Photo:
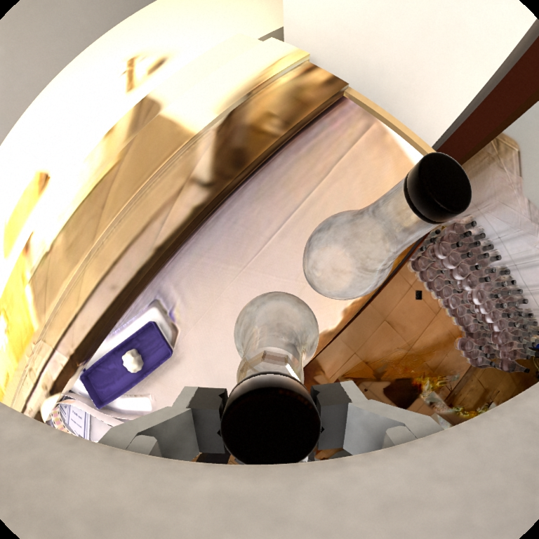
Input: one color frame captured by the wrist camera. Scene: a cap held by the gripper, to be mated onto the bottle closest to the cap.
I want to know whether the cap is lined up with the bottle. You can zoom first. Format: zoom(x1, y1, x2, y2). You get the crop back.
zoom(170, 320, 330, 480)
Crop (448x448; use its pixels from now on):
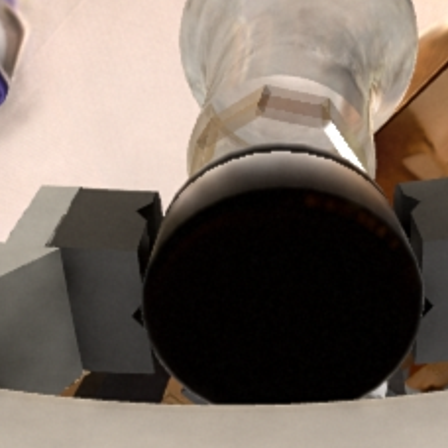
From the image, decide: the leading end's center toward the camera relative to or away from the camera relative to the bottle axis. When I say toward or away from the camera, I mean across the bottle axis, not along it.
Away
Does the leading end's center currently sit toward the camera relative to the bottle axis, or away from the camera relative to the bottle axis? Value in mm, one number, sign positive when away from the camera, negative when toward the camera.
6.0
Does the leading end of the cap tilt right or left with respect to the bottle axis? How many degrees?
5 degrees left
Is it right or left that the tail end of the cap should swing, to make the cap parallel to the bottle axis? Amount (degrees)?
5 degrees left
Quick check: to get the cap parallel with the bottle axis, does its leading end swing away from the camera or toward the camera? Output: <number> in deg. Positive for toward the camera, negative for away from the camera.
0
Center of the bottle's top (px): (275, 194)
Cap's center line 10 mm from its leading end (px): (281, 287)
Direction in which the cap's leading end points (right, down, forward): [-0.02, 0.11, 0.99]
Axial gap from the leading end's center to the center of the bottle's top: 4.5 mm
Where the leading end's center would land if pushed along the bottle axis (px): (281, 237)
